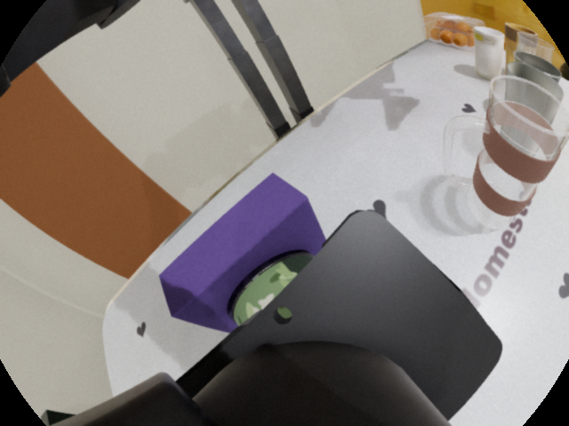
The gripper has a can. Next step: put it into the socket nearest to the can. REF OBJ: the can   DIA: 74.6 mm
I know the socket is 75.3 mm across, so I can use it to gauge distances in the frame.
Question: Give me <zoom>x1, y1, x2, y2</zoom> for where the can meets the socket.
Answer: <zoom>170, 210, 340, 380</zoom>
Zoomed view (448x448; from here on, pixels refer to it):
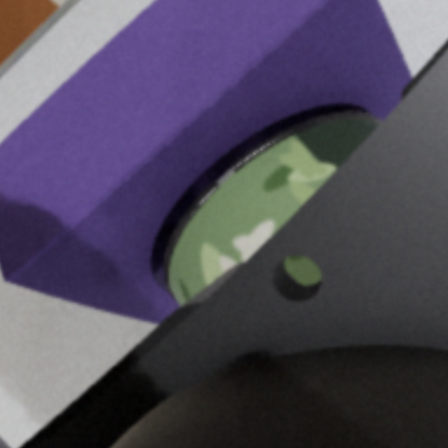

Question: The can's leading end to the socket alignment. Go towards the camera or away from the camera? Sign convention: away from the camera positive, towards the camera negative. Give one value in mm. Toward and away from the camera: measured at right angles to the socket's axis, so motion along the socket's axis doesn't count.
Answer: -0.4

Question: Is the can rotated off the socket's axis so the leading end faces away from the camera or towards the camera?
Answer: Away

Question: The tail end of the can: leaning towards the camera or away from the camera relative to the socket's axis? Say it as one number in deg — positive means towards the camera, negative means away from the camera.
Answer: 3.3

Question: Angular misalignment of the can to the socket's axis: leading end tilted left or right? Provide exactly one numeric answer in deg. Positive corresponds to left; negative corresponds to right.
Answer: 0.0

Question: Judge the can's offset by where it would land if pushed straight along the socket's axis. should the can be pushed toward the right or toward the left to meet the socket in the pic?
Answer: toward the left

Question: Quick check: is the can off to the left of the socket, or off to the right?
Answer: It's off to the right.

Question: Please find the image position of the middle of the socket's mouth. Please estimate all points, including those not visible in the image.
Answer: (275,212)

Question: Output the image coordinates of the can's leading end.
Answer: (287,221)

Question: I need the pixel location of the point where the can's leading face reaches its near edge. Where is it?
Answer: (236,154)

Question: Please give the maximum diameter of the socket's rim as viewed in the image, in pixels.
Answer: 274 px

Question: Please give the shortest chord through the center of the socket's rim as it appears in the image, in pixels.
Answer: 128 px

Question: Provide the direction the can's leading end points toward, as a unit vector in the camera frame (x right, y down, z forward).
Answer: [-0.56, -0.46, 0.69]

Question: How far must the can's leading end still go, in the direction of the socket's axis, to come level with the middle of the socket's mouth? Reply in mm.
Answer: 4.2 mm

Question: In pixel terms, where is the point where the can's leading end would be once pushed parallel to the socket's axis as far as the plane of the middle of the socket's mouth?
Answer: (279,210)

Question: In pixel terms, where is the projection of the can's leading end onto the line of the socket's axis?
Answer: (284,223)

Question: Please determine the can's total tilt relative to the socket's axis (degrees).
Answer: 3.3 deg
